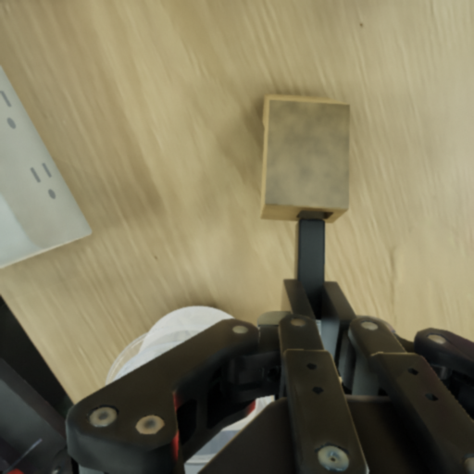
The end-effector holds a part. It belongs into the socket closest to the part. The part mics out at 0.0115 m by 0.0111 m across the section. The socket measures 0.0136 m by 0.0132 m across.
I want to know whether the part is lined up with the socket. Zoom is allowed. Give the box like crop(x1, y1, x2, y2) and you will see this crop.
crop(240, 200, 380, 340)
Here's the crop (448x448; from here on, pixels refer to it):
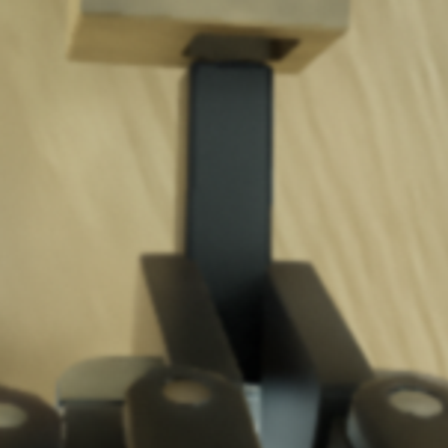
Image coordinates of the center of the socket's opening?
[239, 48]
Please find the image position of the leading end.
[225, 68]
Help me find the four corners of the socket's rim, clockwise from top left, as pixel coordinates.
[195, 32], [304, 39], [279, 62], [179, 56]
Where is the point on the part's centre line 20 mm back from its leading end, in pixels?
[222, 215]
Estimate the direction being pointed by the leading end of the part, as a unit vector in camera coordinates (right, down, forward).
[0.05, -0.98, 0.18]
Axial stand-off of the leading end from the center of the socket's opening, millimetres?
1 mm
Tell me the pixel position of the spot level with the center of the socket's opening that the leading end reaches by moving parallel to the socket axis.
[225, 60]
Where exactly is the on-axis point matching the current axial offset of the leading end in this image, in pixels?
[239, 56]
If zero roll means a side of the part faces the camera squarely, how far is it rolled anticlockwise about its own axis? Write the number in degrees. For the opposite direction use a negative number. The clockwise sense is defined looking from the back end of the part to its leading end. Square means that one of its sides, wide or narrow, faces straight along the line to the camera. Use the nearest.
-10
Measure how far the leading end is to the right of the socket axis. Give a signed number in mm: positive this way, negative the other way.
-2
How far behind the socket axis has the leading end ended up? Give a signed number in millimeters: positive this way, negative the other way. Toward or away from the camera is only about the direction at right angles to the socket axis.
7
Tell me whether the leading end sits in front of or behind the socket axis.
behind
